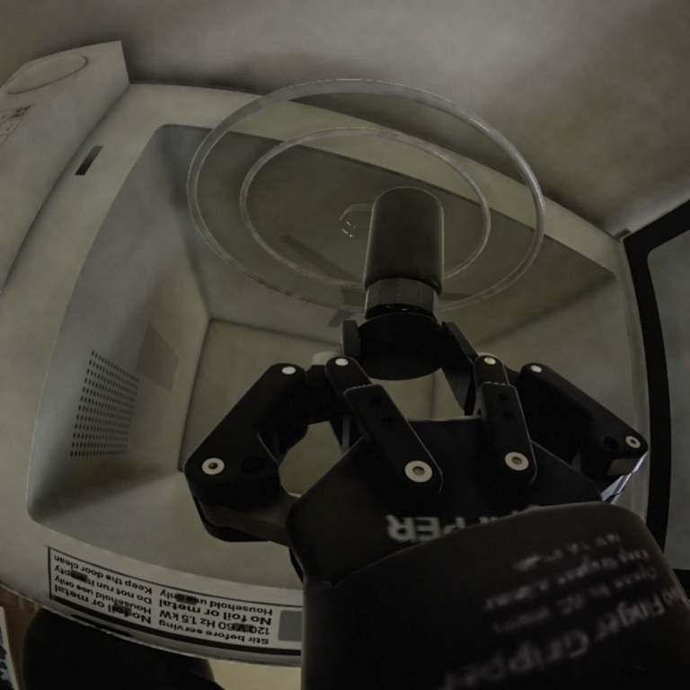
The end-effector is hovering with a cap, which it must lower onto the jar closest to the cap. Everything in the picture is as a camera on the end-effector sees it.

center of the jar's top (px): (400, 319)
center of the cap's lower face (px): (398, 333)
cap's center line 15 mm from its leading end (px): (400, 362)
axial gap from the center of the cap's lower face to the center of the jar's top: 9.2 mm
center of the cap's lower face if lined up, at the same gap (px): (398, 336)
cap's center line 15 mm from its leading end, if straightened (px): (395, 363)
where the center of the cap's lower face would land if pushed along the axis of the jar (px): (399, 316)
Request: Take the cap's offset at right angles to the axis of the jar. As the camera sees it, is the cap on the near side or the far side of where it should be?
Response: the near side
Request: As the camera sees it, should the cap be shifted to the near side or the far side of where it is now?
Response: the far side
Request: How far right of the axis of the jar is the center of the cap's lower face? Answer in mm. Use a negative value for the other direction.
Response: -0.5
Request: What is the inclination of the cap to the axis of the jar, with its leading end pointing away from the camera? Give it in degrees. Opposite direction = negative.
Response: +6
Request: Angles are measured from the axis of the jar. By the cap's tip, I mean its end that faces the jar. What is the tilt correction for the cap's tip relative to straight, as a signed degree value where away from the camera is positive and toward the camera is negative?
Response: -6°
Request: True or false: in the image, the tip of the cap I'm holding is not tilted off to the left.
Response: False
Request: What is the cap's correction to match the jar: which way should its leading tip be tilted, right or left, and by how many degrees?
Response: Right, 9 degrees
